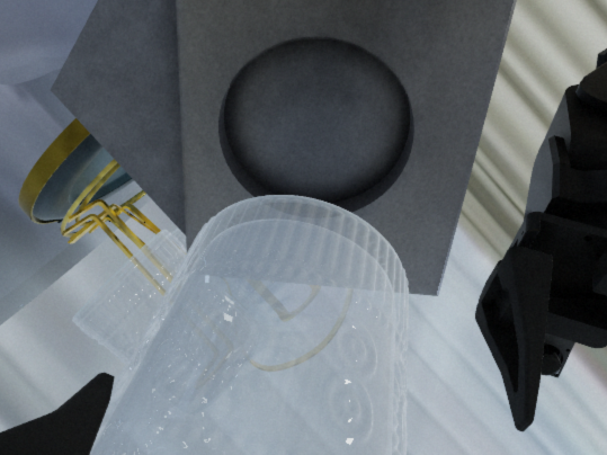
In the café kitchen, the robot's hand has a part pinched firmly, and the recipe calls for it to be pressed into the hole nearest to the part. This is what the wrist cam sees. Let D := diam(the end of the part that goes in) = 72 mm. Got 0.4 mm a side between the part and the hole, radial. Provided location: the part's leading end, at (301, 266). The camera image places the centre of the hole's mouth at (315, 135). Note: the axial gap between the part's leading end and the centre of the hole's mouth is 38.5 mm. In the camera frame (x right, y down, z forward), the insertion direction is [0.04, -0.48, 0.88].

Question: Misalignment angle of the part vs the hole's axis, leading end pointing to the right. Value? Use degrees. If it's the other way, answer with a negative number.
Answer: 8
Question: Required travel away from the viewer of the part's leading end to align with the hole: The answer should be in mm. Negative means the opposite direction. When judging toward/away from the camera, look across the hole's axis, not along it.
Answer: -31.4
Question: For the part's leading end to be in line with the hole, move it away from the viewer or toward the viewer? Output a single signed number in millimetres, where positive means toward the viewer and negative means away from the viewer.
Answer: 31.4
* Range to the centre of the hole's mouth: 19.2 cm
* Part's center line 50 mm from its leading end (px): (262, 409)
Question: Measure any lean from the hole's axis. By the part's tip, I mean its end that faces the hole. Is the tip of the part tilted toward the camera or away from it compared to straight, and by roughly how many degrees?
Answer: Toward the camera, 12°
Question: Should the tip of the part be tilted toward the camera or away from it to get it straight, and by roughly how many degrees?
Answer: Away from the camera, 12°
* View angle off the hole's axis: 23°
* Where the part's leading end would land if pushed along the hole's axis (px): (306, 207)
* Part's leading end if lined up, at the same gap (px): (311, 185)
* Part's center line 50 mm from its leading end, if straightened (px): (291, 389)
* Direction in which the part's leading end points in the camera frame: [0.19, -0.64, 0.74]
